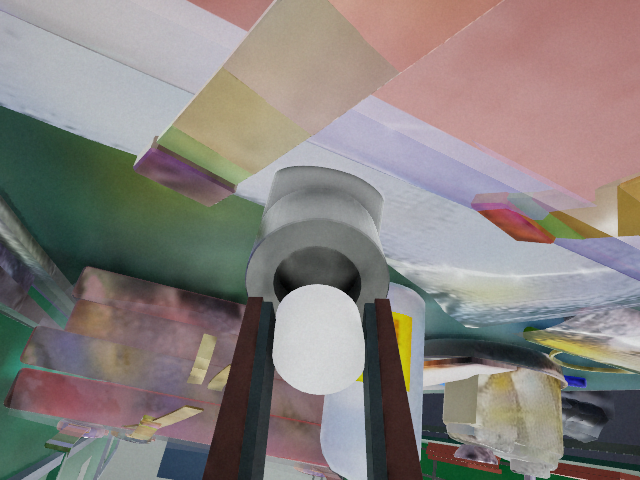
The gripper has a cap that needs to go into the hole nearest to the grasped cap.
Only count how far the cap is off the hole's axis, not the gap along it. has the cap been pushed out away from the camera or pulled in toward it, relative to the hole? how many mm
pushed out away from the camera, 6.8 mm
